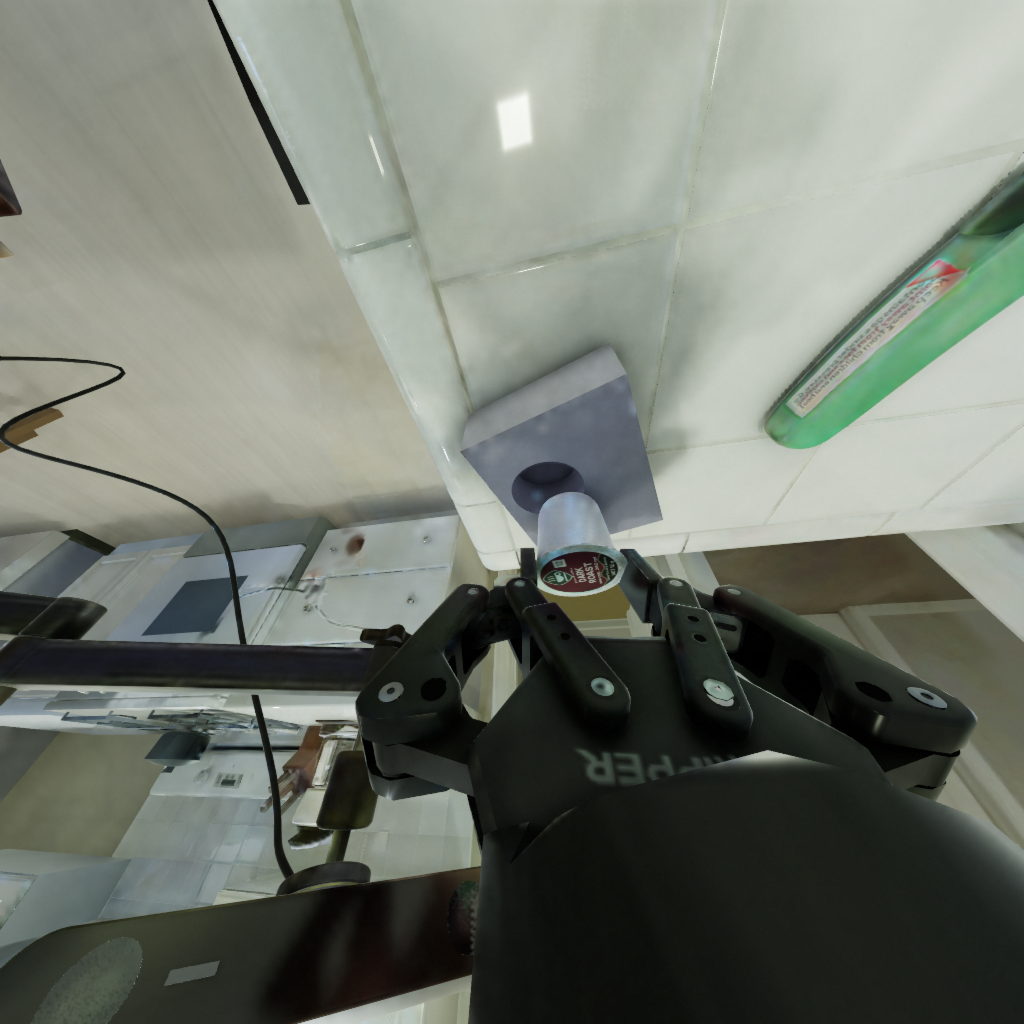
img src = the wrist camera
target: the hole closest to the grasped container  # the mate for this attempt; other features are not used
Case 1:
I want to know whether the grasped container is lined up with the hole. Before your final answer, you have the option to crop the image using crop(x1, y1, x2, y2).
crop(490, 420, 660, 590)
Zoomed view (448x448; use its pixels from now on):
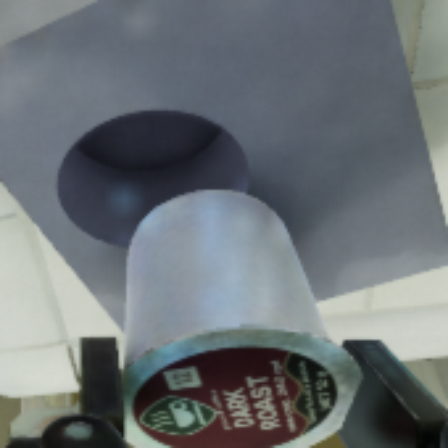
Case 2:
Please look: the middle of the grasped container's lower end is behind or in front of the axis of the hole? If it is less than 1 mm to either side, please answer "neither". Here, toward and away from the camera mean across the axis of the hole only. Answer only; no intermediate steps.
Behind
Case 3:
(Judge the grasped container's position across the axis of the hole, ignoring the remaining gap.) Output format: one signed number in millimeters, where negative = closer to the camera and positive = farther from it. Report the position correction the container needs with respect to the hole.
-20
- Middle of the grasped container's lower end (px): (205, 239)
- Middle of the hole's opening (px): (152, 185)
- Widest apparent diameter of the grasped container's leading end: 149 px
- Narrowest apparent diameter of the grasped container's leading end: 100 px
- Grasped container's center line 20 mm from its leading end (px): (216, 304)
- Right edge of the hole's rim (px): (249, 173)
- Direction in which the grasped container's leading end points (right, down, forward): [0.01, -0.73, 0.69]
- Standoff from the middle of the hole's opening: 0 mm
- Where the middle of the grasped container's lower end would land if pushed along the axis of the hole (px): (205, 238)
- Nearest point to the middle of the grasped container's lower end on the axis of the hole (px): (152, 187)
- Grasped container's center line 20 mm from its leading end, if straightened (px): (215, 305)
